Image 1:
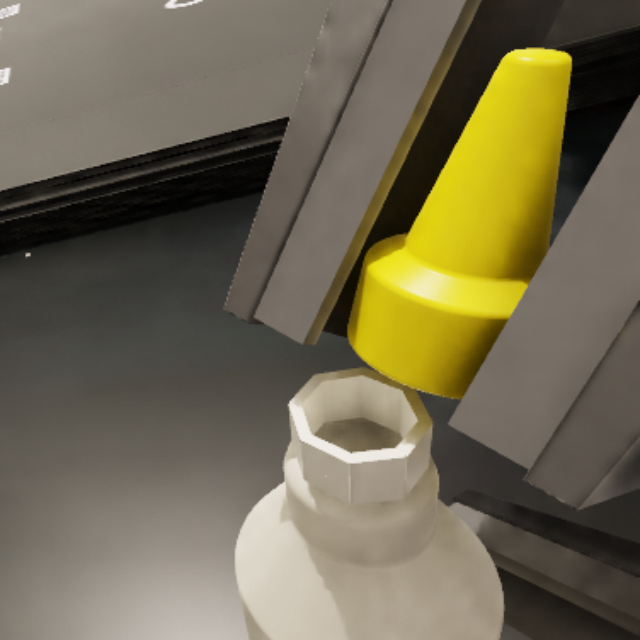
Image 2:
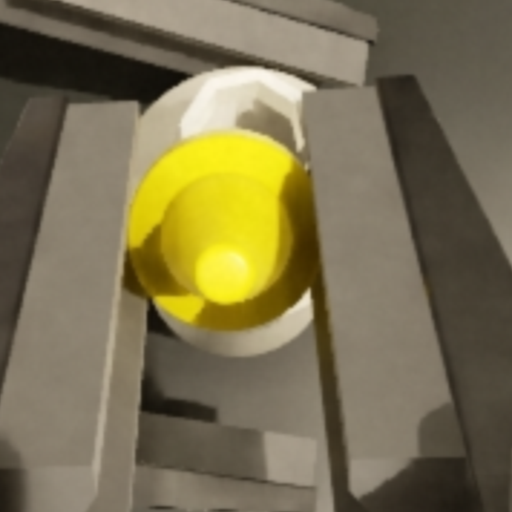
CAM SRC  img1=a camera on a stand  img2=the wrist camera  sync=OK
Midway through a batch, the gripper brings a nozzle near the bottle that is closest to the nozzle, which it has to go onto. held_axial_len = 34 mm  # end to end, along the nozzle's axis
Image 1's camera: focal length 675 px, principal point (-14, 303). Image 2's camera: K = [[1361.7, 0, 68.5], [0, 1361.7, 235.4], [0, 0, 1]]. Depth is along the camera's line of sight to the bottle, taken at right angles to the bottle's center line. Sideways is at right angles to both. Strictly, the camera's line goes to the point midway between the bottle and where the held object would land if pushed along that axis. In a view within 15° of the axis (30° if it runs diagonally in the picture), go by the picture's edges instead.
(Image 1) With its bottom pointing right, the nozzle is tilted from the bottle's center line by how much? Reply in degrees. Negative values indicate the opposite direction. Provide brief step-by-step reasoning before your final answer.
Bottom at (439, 351)
30 mm back along its center line: (524, 95)
If it were straight, that would be at (461, 122)
The difference has a component of 68.8 px right
At about 13.17 px/mm, that's 68.8 / 13.17 = 5.2 mm
Its tail end leans asin(5.2 / 30) = 10° that way, so its bottom points left
Final answer: -10
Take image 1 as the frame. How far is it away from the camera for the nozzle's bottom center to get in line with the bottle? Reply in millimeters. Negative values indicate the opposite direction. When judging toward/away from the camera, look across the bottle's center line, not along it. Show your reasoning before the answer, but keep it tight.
Image 1: bottom at (439, 351), bottle at (357, 412)
Image 2: bottom at (226, 220), bottle at (247, 133)
Let g be the gap along the axis, d the offset away from image 1's camera, and s the offset to the right in image 1
s ≈ 8.1 mm
In image 1 it looks 7.8 mm out along the axis: 0.66 g + 0.75 d - 0.05 s = 7.8
In image 2 it looks -9.5 mm out along the axis: 0.21 g - 0.73 d - 0.65 s = -9.5
Solving: g = 4.4 mm, d = 7.1 mm
Final answer: -7.1
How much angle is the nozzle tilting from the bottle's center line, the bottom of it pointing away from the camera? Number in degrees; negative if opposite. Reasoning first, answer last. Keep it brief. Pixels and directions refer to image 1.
If it were straight, the nozzle would be seen about 46° from end-on
It's seen about 60° from end-on
Its tail end leans 60 - 46 = 14° away from the camera, so its bottom points towards the camera
Final answer: -14
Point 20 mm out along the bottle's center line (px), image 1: (356, 287)
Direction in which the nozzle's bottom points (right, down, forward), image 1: [0.06, 0.86, 0.50]
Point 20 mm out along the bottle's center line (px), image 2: (252, 90)
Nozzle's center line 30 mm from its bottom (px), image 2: (225, 266)
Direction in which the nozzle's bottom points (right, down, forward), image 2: [0.12, -0.15, 0.98]
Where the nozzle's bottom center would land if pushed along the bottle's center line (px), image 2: (226, 226)
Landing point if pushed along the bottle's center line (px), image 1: (436, 377)
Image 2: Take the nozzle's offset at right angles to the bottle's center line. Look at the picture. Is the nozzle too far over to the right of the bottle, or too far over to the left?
left
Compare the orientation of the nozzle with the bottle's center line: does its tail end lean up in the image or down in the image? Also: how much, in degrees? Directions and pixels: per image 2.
Down, 16°
